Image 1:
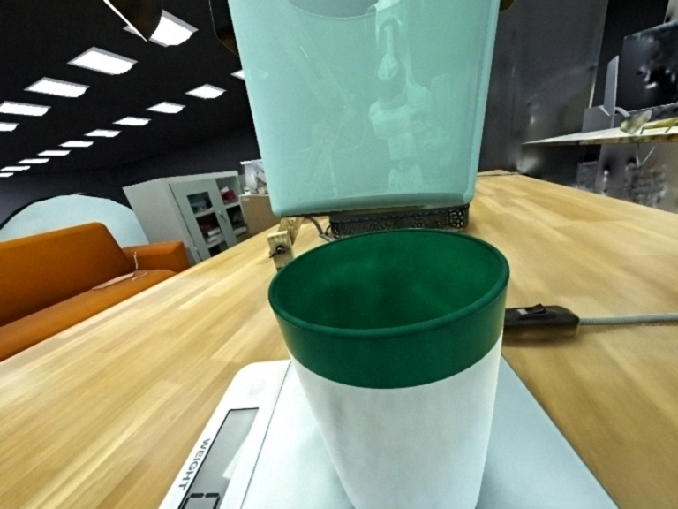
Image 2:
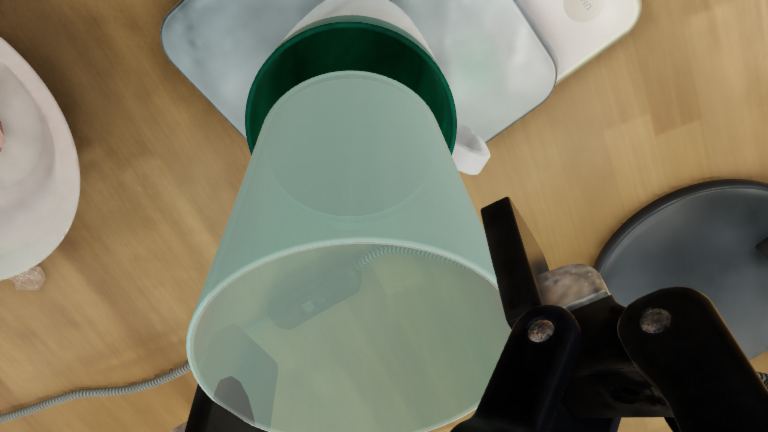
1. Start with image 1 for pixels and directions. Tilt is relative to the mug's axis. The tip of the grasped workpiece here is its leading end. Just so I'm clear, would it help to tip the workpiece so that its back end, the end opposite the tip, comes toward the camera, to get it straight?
Yes
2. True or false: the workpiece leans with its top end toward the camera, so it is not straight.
False
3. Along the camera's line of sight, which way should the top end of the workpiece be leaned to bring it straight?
Toward the camera
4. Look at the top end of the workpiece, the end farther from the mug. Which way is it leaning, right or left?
Right
